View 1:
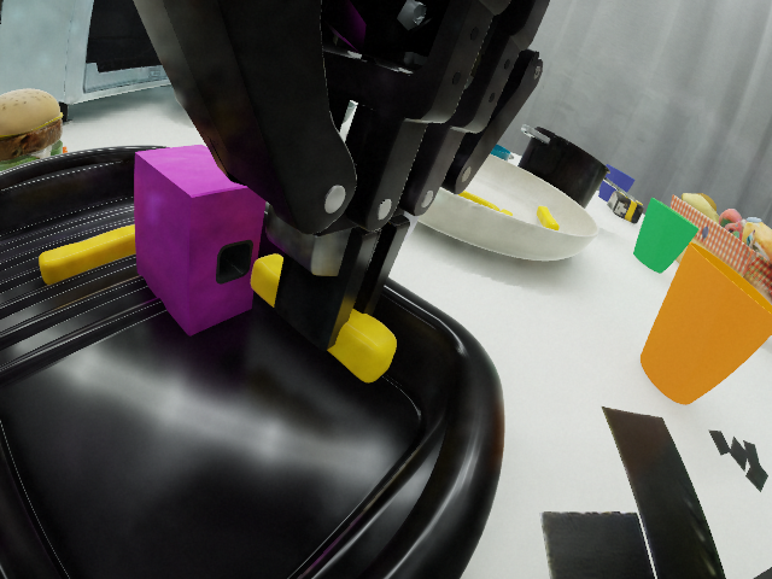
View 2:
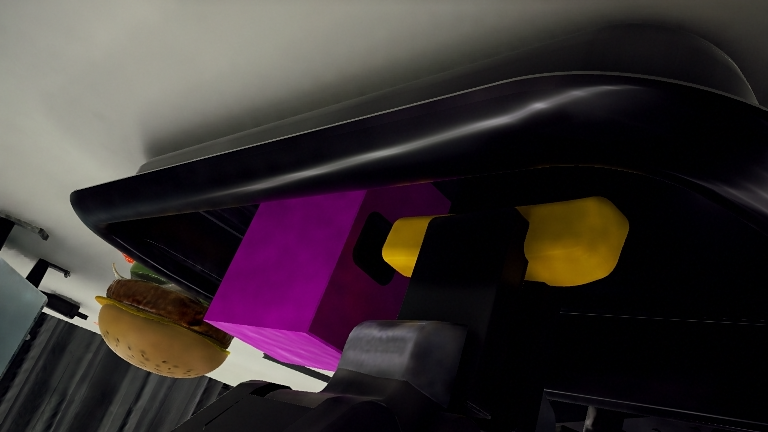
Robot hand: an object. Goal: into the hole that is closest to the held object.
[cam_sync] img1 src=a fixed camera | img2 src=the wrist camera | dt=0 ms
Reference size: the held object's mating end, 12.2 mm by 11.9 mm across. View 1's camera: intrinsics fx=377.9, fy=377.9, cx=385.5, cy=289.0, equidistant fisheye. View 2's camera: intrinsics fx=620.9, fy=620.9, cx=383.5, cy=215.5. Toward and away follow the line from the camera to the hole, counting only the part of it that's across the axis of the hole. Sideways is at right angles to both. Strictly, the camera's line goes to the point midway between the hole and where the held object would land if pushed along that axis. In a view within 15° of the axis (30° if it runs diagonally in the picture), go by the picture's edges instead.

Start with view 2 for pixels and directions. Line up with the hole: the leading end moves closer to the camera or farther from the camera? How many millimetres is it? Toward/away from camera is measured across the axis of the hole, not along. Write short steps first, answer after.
View 2: leading end at [396, 248], hole at [379, 248]
View 1: leading end at [260, 267], hole at [234, 261]
Let g be the gap along the axis, d the offset away from view 2's camera, and s the offset downward in view 2
s ≈ 0.1 mm
In view 2 it looks 3.8 mm out along the axis: 0.7 g + 0.72 d = 3.8
In view 1 it looks -4.1 mm across the axis (down is positive): 0.97 d - 0.24 s = -4.1
Solving: g = 9.8 mm, d = -4.2 mm
=> 4.2 mm farther
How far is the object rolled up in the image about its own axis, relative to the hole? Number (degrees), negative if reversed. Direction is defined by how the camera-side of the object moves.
+2
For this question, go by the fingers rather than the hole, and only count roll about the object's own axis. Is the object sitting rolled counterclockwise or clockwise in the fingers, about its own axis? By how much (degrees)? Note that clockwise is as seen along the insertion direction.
2° clockwise
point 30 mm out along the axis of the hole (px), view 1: [292, 308]
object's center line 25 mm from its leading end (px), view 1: [313, 307]
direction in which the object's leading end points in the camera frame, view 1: [-0.79, -0.51, 0.34]
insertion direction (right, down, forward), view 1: [-0.78, -0.51, 0.35]
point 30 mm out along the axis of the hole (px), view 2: [477, 245]
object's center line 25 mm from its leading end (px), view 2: [483, 245]
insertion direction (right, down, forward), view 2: [-0.70, 0.06, 0.71]
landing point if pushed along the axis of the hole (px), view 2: [367, 249]
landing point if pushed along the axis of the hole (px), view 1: [243, 253]
